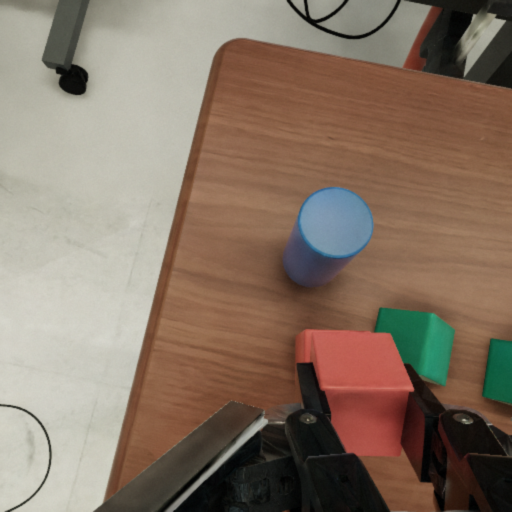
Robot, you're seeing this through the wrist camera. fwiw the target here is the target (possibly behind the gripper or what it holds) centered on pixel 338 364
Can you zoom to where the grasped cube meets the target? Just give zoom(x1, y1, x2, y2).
zoom(270, 260, 440, 430)
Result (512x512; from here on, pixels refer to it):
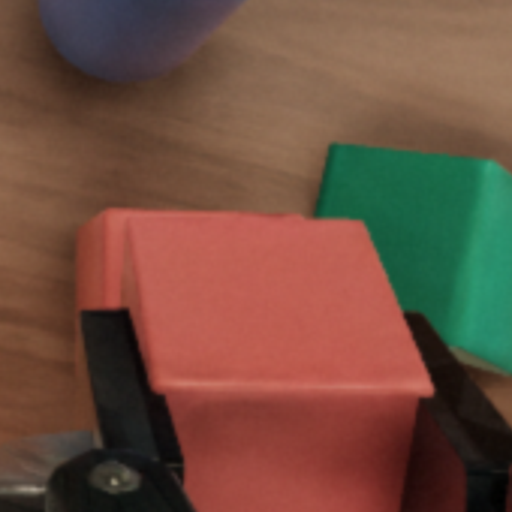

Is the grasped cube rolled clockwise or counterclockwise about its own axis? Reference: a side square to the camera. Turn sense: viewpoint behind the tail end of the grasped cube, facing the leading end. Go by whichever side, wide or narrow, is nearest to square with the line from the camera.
Clockwise

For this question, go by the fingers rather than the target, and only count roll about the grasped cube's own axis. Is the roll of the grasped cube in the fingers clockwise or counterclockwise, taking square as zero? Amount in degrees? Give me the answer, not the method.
Clockwise, 1.1°

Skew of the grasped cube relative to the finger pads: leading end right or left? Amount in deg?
Right, 0.3°

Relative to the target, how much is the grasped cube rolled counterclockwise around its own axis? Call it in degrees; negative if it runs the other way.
1.3

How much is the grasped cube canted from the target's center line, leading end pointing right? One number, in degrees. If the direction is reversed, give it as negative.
3.0

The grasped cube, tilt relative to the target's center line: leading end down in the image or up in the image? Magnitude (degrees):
Up, 40.5°
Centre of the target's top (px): (206, 315)
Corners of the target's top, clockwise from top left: (102, 206), (305, 212), (314, 428), (103, 424)
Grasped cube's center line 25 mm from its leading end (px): (269, 461)
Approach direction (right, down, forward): [-0.04, 0.26, 0.97]
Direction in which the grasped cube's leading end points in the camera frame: [0.02, -0.43, 0.90]
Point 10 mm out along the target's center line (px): (223, 313)
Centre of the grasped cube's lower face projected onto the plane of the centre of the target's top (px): (193, 317)
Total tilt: 40.7°
